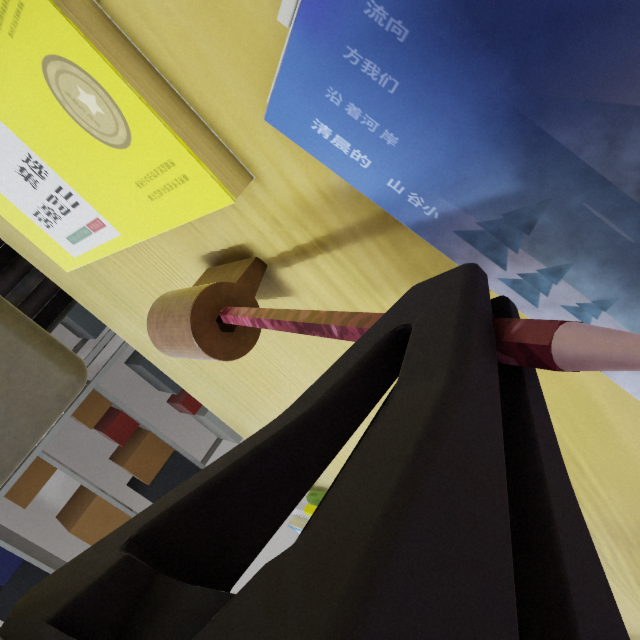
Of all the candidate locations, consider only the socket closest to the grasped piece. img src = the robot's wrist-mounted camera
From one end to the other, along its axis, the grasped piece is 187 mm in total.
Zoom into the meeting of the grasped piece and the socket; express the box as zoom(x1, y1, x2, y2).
zoom(170, 250, 280, 360)
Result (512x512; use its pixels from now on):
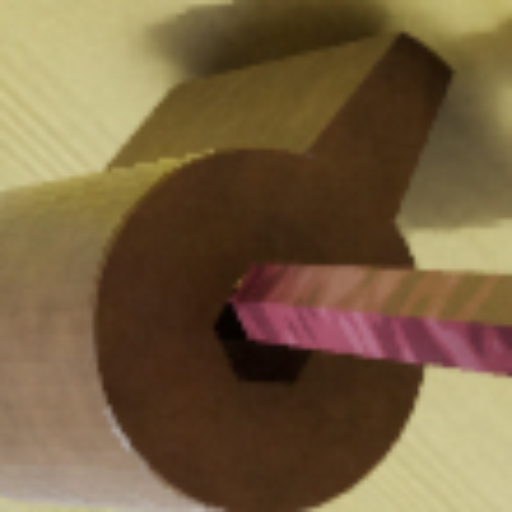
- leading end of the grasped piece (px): (273, 302)
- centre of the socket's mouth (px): (267, 331)
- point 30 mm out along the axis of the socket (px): (448, 321)
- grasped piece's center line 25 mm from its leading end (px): (359, 310)
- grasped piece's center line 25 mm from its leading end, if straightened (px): (423, 290)

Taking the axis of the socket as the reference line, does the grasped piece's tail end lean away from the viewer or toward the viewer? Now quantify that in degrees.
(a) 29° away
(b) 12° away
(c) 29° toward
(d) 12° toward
d

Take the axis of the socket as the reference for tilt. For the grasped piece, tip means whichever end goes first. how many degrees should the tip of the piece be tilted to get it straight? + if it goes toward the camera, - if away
+12°

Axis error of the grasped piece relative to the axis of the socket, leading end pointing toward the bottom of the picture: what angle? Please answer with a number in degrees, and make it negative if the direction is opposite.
-3

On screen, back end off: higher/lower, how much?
Lower, 3°
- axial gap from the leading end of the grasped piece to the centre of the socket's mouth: 3.1 mm
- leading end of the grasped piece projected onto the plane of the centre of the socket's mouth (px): (257, 303)
